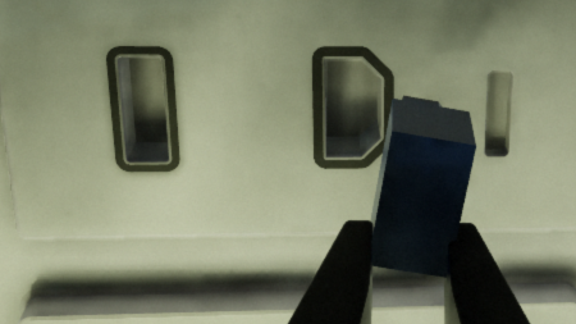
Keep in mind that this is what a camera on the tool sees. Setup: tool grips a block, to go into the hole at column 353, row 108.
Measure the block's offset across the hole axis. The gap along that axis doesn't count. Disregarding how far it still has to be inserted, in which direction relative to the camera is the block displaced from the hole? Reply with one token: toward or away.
away
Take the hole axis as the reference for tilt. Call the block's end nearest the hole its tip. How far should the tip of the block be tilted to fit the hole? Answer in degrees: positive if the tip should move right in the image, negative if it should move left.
-4°
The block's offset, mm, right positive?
9.8 mm
